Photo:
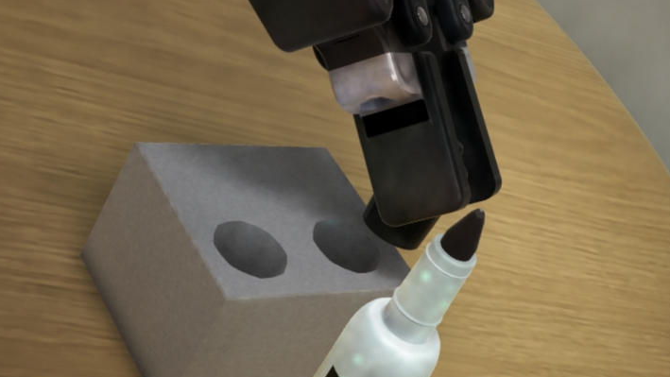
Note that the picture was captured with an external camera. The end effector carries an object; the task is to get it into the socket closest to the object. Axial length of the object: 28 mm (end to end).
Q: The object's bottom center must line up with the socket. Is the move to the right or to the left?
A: left
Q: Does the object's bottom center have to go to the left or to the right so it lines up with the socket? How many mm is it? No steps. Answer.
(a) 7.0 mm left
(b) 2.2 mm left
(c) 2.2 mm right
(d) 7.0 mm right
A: a
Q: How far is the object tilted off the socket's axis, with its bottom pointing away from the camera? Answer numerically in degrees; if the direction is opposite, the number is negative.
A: -10.4
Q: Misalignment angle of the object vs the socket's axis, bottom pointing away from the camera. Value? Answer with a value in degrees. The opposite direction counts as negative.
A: -10.4
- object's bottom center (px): [390, 230]
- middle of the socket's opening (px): [347, 245]
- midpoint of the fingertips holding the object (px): [446, 209]
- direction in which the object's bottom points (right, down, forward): [-0.48, 0.81, 0.35]
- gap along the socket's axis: 9.5 mm
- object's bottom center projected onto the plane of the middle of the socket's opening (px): [372, 257]
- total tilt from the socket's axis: 10.4°
